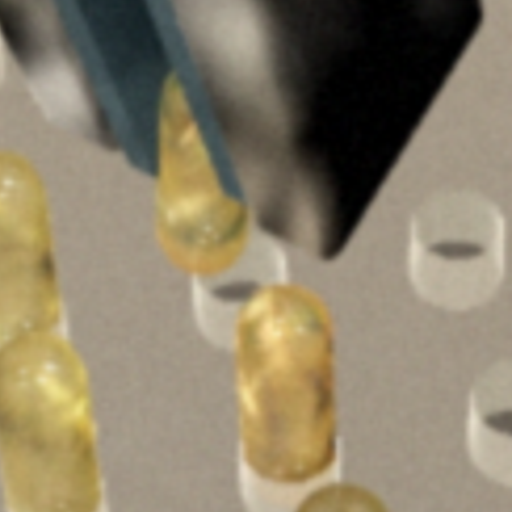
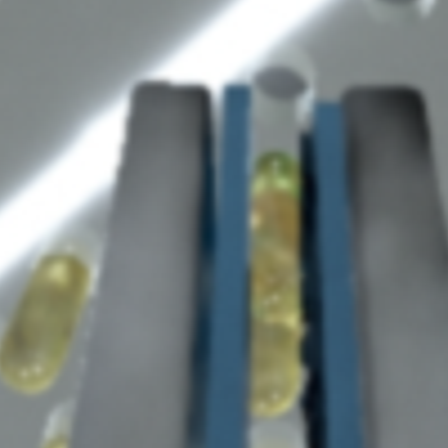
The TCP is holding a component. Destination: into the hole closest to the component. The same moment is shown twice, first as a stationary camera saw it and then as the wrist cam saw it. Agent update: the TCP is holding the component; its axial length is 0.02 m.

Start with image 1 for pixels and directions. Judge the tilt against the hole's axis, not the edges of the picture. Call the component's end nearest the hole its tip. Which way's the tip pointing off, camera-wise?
Away from the camera.

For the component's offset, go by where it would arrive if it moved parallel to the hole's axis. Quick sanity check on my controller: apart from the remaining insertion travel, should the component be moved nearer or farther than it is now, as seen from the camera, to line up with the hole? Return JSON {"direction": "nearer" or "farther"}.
{"direction": "farther"}

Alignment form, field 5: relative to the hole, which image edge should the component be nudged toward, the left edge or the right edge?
Right edge

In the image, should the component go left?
No

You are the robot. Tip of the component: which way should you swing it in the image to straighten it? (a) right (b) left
a

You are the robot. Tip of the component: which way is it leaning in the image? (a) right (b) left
b
